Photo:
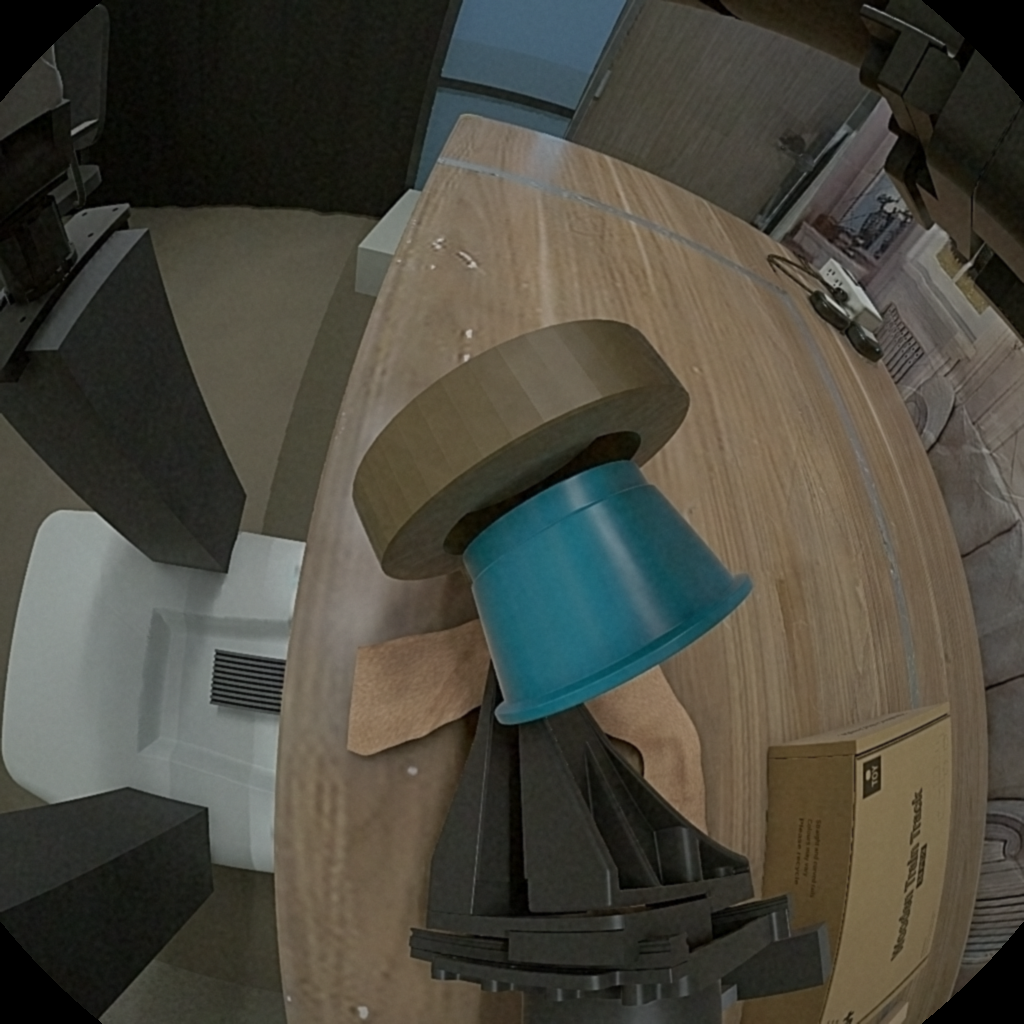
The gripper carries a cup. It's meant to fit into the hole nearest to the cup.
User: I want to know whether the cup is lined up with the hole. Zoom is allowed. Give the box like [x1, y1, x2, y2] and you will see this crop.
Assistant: [400, 370, 760, 730]
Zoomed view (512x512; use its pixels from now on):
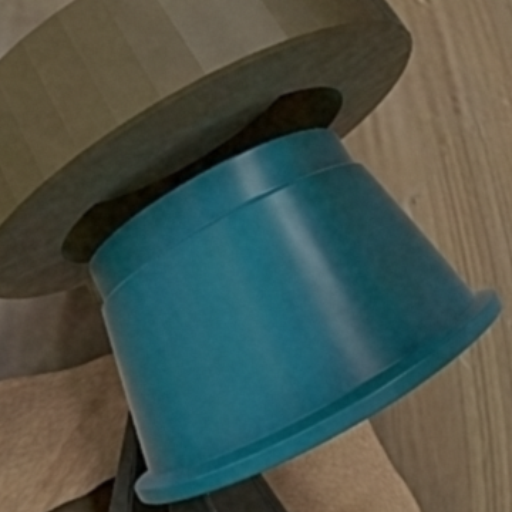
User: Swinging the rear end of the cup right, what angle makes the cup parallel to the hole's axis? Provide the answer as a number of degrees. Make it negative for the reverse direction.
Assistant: 1
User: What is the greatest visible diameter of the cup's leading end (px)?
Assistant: 282 px
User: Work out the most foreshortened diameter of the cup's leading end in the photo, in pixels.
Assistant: 62 px
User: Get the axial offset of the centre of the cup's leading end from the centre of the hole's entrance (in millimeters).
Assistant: 4.5 mm
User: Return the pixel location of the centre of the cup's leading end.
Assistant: (216,208)
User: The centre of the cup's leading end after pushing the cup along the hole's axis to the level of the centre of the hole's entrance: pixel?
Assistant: (204,188)
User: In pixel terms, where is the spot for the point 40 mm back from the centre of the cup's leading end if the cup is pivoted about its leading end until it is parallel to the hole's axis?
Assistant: (318,389)
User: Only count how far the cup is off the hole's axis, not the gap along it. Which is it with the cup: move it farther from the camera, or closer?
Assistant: Move it closer to the camera, 3.2 mm.
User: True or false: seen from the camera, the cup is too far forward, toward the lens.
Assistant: False
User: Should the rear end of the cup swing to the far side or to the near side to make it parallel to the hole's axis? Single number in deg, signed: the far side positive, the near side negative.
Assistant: 1
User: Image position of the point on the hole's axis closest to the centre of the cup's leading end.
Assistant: (218,203)
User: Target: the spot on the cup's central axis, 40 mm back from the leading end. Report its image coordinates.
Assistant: (316,391)
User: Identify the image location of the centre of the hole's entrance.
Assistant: (206,183)
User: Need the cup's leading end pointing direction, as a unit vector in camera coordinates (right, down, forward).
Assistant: [-0.45, -0.85, 0.26]
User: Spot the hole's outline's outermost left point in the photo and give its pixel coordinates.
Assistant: (70,262)
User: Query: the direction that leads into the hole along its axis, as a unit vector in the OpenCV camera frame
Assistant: [-0.47, -0.85, 0.24]
